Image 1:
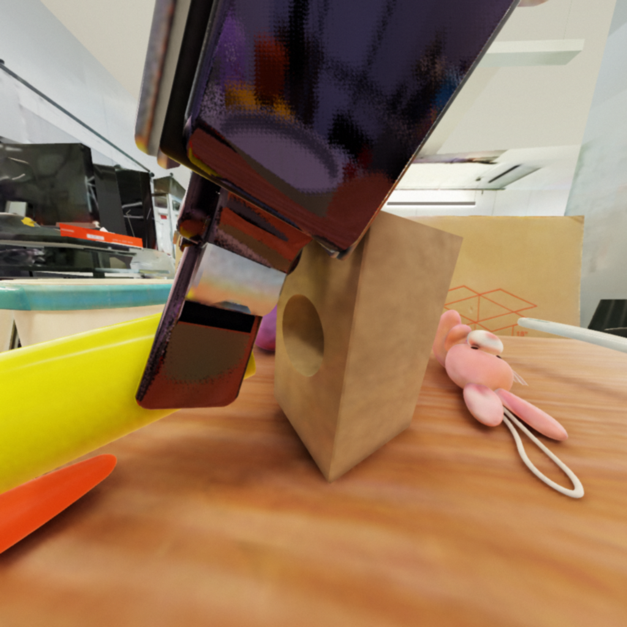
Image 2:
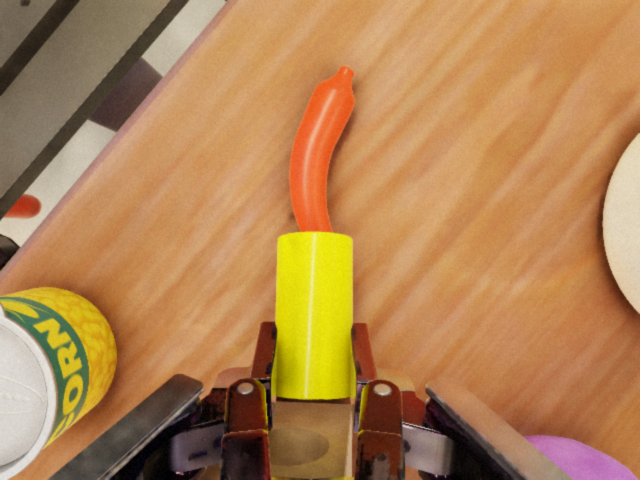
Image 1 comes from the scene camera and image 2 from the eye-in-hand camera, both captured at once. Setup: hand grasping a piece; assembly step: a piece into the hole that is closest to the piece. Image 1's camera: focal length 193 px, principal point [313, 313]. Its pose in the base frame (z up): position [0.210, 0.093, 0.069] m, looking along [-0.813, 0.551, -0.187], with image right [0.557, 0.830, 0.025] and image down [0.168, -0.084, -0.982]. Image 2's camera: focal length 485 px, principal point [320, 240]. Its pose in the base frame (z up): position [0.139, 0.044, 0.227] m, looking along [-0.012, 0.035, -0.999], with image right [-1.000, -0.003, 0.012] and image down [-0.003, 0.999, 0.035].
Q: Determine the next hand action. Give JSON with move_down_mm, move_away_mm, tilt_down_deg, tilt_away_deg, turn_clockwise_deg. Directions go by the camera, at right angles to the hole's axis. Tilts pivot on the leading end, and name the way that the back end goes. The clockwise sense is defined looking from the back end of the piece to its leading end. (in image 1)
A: {"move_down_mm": 3.2, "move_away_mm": -8.7, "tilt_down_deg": -12, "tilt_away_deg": -5, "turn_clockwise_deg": 0}
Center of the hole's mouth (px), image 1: [299, 335]
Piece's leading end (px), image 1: [240, 335]
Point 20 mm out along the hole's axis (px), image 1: [245, 344]
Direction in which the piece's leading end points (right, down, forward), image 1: [0.82, -0.30, 0.49]
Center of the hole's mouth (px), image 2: [288, 445]
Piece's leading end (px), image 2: [313, 394]
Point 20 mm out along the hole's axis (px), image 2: [288, 392]
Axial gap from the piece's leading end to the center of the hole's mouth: 19.5 mm
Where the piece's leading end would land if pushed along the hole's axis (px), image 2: [312, 445]
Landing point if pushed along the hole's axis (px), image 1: [288, 328]
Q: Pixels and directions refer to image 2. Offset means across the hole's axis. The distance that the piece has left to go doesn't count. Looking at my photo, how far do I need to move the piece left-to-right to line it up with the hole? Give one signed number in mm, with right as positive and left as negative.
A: -9.2 mm
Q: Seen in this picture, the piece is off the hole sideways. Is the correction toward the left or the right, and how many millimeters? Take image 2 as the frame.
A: Toward the left, 9.2 mm
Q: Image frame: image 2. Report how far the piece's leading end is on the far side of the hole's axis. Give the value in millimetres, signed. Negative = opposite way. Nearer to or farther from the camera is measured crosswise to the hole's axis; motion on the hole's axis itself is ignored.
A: -0.5
